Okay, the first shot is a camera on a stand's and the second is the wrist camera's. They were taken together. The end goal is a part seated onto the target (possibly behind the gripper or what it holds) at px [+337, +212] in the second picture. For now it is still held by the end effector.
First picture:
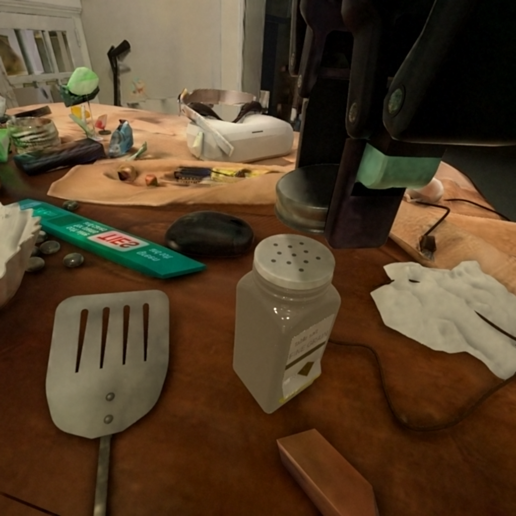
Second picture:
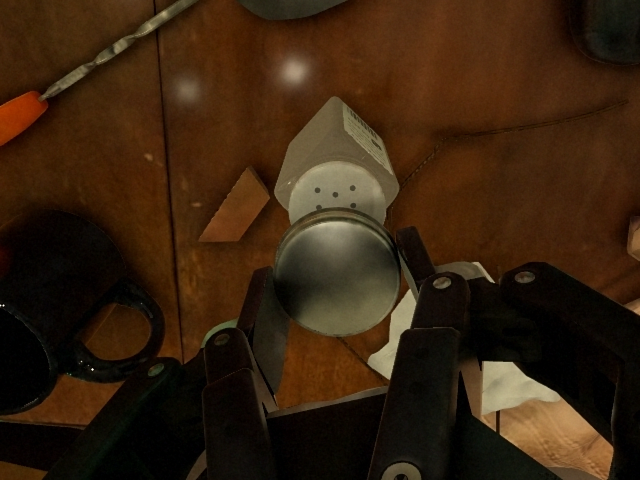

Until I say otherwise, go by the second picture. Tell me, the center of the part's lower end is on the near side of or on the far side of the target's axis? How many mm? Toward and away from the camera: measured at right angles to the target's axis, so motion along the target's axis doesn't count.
far side, 9.9 mm
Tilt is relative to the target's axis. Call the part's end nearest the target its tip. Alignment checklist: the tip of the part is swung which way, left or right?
right
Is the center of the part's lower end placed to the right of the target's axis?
no
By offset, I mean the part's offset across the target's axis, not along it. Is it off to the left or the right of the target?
left
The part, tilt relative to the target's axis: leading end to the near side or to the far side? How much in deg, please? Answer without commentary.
far side, 8 degrees
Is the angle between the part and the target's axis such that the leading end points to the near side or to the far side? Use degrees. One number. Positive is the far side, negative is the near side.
8
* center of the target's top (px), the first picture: (294, 254)
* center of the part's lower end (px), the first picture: (326, 207)
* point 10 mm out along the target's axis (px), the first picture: (297, 237)
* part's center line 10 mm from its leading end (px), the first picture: (328, 185)
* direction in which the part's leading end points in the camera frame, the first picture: [0.08, 0.79, 0.61]
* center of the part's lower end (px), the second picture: (337, 268)
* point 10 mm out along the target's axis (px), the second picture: (337, 223)
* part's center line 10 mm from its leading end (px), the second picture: (336, 279)
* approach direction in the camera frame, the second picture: [0.02, -0.44, 0.90]
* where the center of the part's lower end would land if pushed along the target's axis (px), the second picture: (336, 235)
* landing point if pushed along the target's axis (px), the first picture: (315, 258)
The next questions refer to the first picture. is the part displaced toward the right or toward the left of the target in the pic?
toward the right
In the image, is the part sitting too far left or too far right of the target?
Right
